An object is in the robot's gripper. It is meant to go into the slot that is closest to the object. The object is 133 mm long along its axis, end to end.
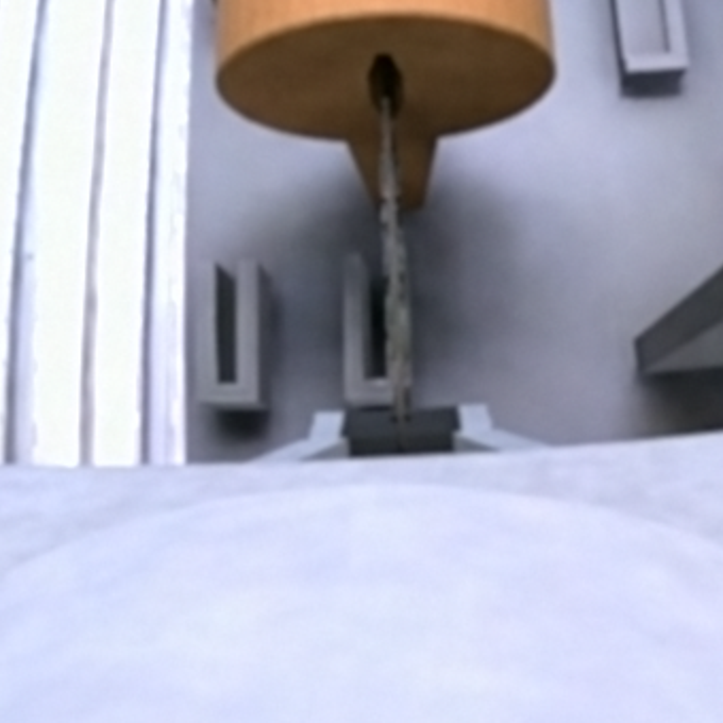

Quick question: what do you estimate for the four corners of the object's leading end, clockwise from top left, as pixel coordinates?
(382, 98), (388, 97), (393, 148), (388, 148)
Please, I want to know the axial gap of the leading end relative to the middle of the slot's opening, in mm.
1.7
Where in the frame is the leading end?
(388, 125)
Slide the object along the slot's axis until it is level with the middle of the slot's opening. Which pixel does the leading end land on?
(388, 116)
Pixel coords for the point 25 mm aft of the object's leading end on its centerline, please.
(395, 246)
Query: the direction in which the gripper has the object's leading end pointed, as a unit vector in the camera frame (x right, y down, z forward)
[-0.05, -0.96, 0.29]
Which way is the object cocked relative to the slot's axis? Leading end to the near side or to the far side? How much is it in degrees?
0°
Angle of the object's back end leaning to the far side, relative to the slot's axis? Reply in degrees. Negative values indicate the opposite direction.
0
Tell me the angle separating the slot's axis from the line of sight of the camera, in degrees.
68
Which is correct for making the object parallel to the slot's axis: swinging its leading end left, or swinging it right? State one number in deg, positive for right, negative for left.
1
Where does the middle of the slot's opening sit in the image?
(386, 88)
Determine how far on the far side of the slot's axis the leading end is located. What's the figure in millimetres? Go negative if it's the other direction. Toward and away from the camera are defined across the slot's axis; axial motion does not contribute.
14.9
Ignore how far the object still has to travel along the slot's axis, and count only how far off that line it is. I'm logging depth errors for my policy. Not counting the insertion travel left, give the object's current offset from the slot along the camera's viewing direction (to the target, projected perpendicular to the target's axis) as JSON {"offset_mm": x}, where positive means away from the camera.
{"offset_mm": 14.9}
